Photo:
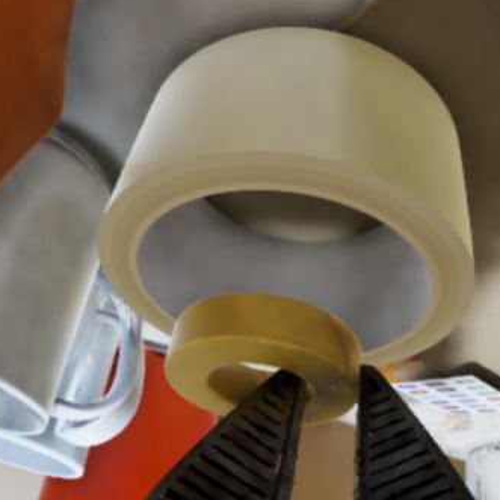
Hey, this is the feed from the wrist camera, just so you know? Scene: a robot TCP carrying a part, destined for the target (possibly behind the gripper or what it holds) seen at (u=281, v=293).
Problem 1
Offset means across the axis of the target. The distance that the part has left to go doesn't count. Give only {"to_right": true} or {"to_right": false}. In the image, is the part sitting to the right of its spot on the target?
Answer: {"to_right": false}
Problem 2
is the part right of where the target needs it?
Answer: no
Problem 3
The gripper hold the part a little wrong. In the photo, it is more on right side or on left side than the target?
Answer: Left side
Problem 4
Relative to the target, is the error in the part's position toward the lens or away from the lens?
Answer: Away from the lens
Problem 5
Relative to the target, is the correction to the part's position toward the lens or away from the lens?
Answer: Toward the lens
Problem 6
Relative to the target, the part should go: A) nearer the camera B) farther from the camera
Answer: A
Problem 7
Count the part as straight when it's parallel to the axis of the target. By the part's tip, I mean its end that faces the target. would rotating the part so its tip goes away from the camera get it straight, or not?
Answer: no
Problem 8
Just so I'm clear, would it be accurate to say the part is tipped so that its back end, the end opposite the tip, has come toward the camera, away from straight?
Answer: Yes
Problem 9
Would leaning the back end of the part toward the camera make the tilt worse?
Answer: Yes
